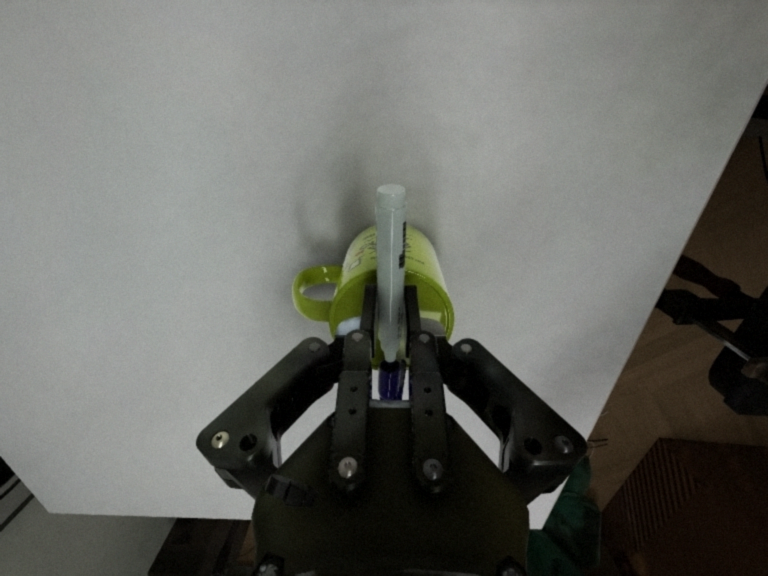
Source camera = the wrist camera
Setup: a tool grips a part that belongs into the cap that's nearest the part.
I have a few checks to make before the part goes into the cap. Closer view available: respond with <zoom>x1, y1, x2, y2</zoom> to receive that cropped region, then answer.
<zoom>330, 310, 430, 410</zoom>
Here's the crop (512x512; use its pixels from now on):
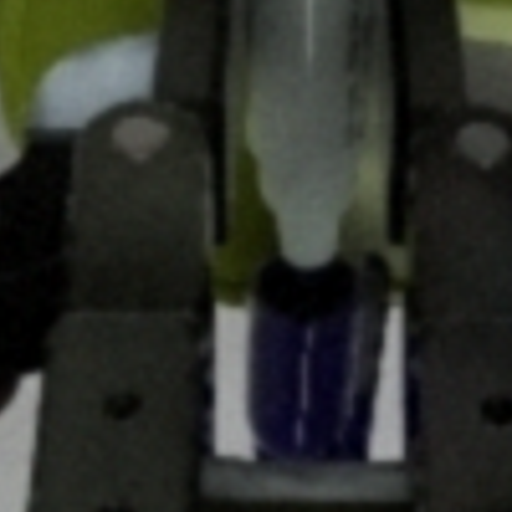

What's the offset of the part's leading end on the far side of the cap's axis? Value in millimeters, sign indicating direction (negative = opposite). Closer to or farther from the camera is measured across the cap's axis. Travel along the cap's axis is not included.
-2

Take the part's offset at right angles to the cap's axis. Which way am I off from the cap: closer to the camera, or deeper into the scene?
Closer to the camera.

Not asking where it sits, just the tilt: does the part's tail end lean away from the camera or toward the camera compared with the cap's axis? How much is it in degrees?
toward, 10°

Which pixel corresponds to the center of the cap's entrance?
(306, 284)

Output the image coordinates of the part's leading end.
(308, 282)

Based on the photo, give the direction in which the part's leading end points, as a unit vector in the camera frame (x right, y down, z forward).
[0.01, 0.79, 0.61]

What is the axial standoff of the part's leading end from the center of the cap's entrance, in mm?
2 mm

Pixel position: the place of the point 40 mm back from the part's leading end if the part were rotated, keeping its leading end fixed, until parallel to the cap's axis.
(326, 29)

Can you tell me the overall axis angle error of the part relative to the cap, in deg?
11°
